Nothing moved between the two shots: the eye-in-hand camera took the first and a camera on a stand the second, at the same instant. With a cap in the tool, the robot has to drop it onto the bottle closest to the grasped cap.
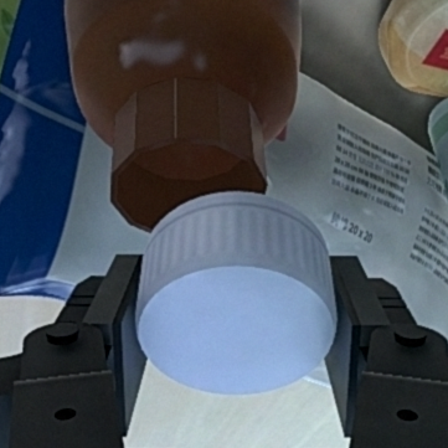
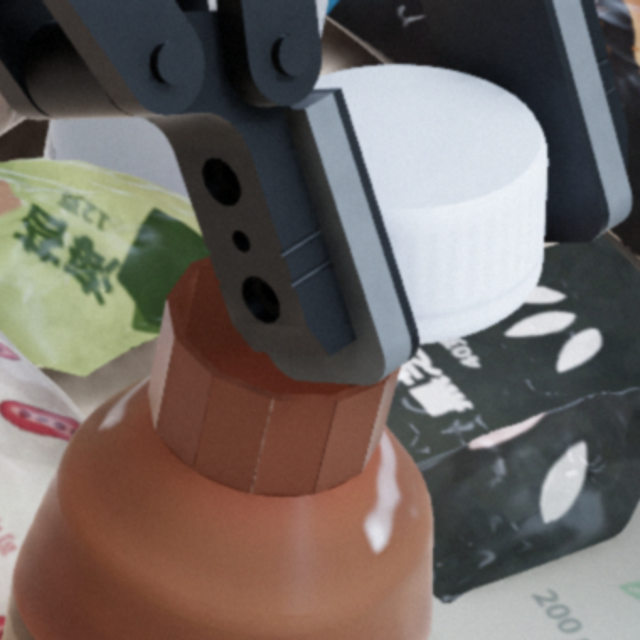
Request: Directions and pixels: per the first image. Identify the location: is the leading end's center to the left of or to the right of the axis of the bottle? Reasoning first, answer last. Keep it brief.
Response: Leading end at [236, 260], bottle at [188, 193]
Gap along the axis ≈ 11.3 mm
Pushed straight on, it lands at [233, 218]
Its miss has a component of 43.9 px right
Scale that way ≈ 4.66 px/mm
Offset = 43.9 / 4.66 = 9.4 mm
Answer: Right
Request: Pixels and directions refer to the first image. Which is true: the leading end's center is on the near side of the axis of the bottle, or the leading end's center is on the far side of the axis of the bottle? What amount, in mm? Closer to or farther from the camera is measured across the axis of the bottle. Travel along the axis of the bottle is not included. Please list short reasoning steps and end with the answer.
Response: The first image: leading end at [236, 260], bottle at [188, 193]
The second image: leading end at [397, 267], bottle at [286, 321]
Let g be the gap along the axis, d the offset away from the first image's camera, and s the offset to the right in the first image
s ≈ 9.4 mm
In the first image it looks 14.2 mm out along the axis: 0.76 g + 0.65 d - 0.03 s = 14.2
In the second image it looks 10.5 mm out along the axis: 0.78 g - 0.35 d + 0.52 s = 10.5
Solving: g = 11.3 mm, d = 9.1 mm
Answer: 9.1 mm to the far side
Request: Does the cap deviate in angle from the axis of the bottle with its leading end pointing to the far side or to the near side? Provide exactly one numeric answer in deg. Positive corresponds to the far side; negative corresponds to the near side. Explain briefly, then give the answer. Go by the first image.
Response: If it were straight, the cap would be seen about 55° from end-on
It's seen about 43° from end-on
Its tail end leans 55 - 43 = 12° to the near side, so its leading end points to the far side
Answer: 12
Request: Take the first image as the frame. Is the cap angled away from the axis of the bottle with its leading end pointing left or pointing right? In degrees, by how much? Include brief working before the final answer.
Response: Leading end at [236, 260]
20 mm back along its center line: [236, 332]
If it were straight, that would be at [241, 344]
The difference has a component of 5.5 px left
At about 5.22 px/mm, that's 5.5 / 5.22 = 1.1 mm
Its tail end leans asin(1.1 / 20) = 3° that way, so its leading end points right
Answer: 3 degrees right
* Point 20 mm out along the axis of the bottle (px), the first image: [189, 272]
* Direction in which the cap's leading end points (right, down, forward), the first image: [-0.01, -0.66, 0.75]
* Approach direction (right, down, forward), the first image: [-0.06, -0.79, 0.61]
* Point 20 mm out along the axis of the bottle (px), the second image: [313, 206]
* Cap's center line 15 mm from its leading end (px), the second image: [399, 172]
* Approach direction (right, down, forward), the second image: [-0.18, 0.75, 0.63]
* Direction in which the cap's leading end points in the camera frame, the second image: [0.00, 0.82, 0.57]
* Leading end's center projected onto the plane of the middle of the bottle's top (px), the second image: [380, 330]
